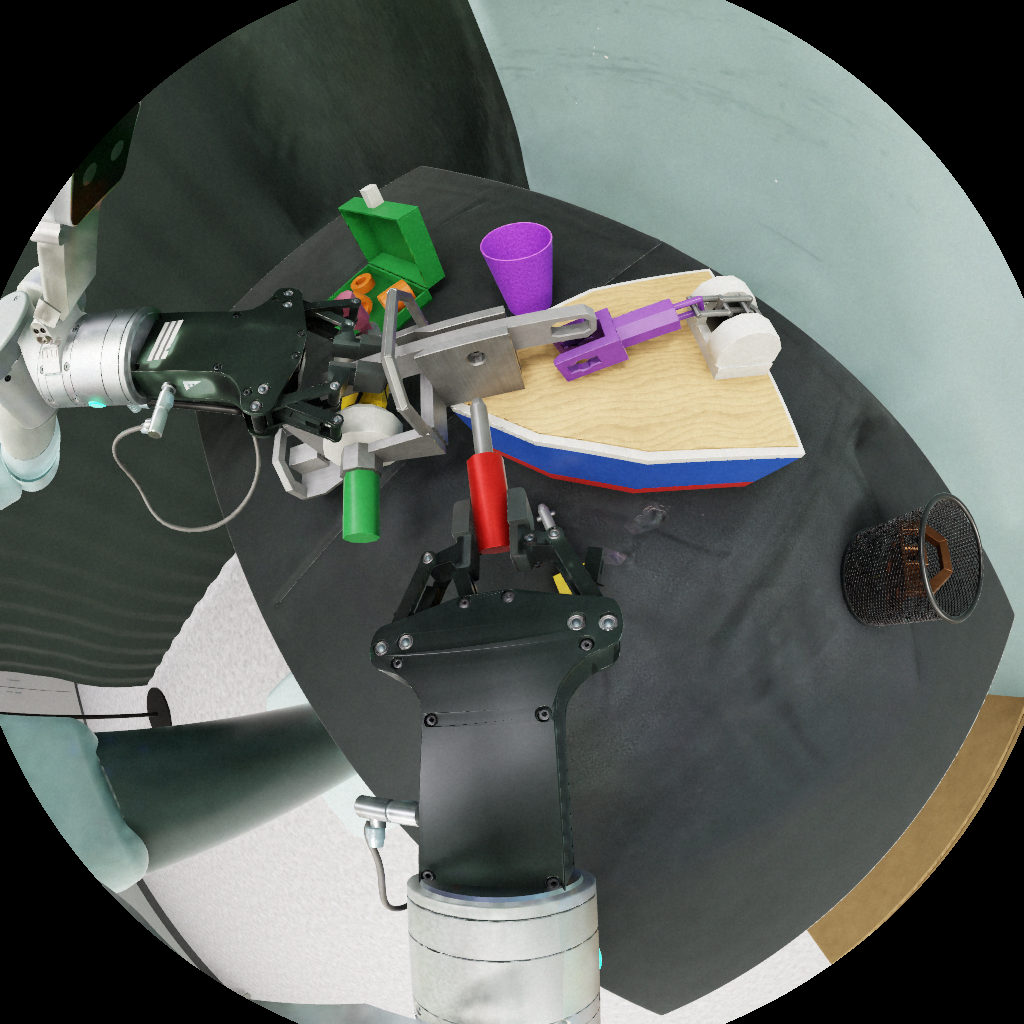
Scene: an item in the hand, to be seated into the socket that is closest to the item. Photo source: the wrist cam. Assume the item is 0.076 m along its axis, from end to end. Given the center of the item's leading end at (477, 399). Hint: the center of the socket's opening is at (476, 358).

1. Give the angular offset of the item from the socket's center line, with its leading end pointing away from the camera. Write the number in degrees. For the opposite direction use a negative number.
-1
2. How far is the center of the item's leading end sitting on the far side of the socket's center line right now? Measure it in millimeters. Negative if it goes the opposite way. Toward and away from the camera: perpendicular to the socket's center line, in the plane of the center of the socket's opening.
+2.3
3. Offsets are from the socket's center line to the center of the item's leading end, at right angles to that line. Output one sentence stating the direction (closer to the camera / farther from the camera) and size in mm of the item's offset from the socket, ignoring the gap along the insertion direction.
The item is 2.3 mm farther from the camera.
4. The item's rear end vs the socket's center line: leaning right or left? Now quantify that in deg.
right, 1°
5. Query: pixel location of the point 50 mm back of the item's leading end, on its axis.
(489, 493)
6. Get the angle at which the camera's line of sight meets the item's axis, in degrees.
57°
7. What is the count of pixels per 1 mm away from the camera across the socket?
1.2
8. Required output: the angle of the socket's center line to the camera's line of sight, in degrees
50°
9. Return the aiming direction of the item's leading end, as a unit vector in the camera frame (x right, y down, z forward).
[-0.14, -0.95, 0.27]
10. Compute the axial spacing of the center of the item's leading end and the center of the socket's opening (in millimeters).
25.0 mm
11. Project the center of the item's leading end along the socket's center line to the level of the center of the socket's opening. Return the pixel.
(473, 361)
